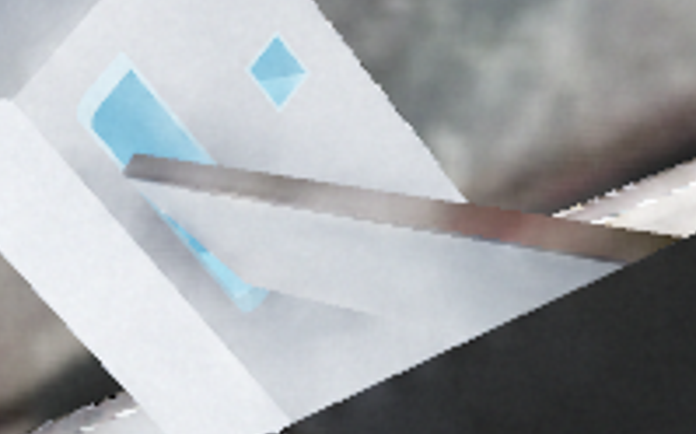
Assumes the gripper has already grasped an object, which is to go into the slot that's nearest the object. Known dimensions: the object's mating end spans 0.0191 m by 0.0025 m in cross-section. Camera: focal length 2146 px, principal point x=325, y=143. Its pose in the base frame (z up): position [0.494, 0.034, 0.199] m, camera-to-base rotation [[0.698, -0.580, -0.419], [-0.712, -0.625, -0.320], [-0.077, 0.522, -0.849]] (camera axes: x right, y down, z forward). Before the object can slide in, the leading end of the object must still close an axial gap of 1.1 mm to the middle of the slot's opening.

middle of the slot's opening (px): x=186, y=187
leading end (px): x=187, y=220
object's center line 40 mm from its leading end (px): x=466, y=279
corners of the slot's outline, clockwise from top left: x=130, y=68, x=280, y=248, x=240, y=302, x=85, y=121
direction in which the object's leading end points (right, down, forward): [-0.59, -0.08, 0.80]
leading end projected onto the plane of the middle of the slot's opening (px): x=180, y=220
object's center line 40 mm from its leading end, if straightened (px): x=485, y=194

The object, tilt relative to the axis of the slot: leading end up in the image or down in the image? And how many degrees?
up, 9°

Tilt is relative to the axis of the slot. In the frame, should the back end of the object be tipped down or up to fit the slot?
up

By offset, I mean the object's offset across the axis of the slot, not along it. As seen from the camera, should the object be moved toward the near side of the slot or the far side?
far

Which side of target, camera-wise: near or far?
Near.

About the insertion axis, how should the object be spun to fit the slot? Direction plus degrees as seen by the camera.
CW 11°

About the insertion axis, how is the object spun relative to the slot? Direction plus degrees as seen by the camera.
CCW 11°

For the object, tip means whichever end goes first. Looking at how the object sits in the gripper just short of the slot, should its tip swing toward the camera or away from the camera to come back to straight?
Its tip should swing 3° toward the camera.

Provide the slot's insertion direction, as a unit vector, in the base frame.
[-0.81, 0.15, -0.57]

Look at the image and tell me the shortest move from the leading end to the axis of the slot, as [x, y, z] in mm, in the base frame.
[1.9, 1.3, -2.3]

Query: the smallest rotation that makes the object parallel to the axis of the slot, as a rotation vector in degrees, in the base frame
[-1, 9, 4]
